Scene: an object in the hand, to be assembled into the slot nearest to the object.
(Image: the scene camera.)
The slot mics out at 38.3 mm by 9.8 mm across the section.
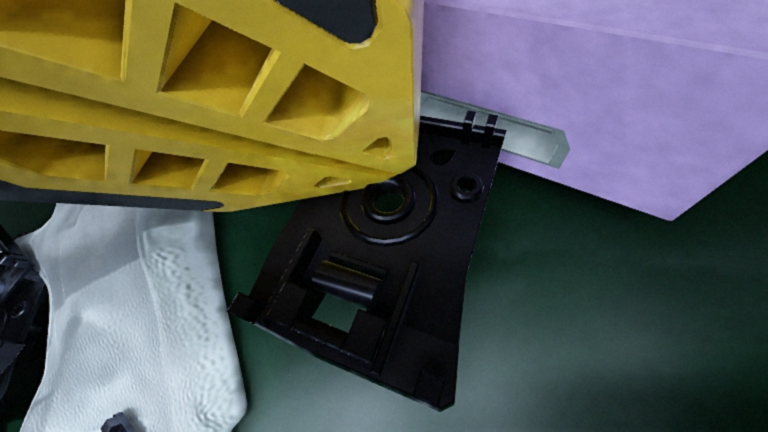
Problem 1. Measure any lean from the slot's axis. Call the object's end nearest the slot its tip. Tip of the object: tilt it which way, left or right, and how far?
10° to the right
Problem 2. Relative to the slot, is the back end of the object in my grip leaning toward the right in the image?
Yes
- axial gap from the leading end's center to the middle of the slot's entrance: 11 mm
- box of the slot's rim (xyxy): [410, 92, 555, 162]
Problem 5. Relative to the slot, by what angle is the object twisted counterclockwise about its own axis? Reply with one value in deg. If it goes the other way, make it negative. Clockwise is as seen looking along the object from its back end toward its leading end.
0
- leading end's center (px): x=421, y=117
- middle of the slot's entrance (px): x=476, y=124
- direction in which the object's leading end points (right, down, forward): [0.37, -0.83, 0.42]
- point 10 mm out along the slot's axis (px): x=459, y=151
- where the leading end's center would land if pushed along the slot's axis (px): x=443, y=89
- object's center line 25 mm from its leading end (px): x=381, y=207
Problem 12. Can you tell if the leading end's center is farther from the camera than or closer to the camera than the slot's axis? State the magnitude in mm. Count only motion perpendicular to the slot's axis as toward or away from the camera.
3 mm closer
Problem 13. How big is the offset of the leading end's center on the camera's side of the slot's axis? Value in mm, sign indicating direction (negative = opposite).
+3
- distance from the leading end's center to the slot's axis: 12 mm
